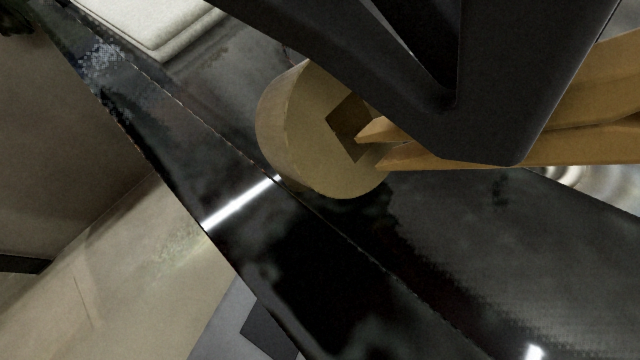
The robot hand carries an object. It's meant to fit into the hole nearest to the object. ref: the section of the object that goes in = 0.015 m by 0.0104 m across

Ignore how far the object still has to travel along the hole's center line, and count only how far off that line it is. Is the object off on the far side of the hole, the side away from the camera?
Yes

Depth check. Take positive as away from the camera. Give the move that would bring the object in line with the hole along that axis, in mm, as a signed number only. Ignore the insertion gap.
-5.1

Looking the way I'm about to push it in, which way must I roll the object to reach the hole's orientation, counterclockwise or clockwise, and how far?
Counterclockwise, 3°.

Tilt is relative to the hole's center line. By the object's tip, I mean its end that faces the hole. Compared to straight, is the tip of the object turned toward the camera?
No

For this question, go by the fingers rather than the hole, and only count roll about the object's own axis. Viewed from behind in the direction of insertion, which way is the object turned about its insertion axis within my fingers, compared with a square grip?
Clockwise

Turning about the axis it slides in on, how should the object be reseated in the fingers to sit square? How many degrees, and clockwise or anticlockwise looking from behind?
6 degrees anticlockwise

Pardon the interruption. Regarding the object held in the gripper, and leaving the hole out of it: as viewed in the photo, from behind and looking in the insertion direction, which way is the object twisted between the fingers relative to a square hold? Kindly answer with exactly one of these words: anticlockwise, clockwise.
clockwise

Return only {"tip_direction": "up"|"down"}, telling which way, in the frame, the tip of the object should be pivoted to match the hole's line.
{"tip_direction": "up"}

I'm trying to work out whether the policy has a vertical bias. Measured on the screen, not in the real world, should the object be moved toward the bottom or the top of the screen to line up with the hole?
Top

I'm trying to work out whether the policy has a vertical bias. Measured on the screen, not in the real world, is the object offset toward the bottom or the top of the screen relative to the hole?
Bottom
